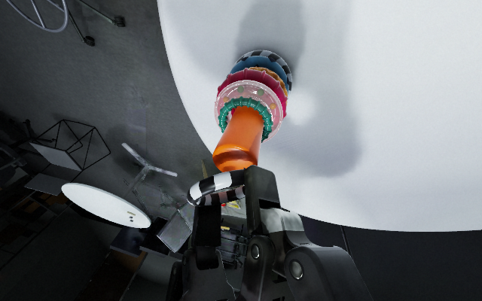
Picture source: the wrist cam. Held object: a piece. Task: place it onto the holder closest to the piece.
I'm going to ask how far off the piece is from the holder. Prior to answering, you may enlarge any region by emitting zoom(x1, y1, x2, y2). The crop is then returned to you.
zoom(180, 120, 300, 240)
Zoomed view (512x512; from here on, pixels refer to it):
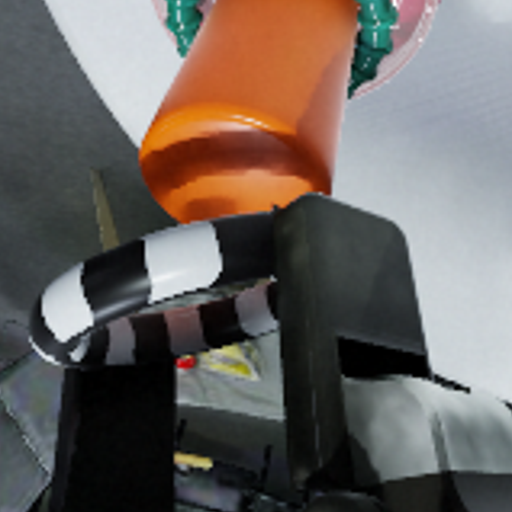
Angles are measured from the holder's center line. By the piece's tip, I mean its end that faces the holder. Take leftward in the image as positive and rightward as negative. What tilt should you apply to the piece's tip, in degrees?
-30°
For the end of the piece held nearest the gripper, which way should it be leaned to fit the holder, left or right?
left
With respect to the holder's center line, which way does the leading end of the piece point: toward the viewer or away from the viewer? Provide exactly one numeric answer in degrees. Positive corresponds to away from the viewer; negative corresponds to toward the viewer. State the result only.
-16
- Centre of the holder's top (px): (230, 188)
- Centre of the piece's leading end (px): (202, 268)
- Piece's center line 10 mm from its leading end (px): (214, 323)
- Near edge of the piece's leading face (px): (248, 206)
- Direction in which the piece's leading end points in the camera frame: [-0.24, -0.87, 0.43]
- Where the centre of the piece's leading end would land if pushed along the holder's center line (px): (229, 187)
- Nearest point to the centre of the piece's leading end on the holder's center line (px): (203, 269)
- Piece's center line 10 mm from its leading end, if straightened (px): (187, 315)
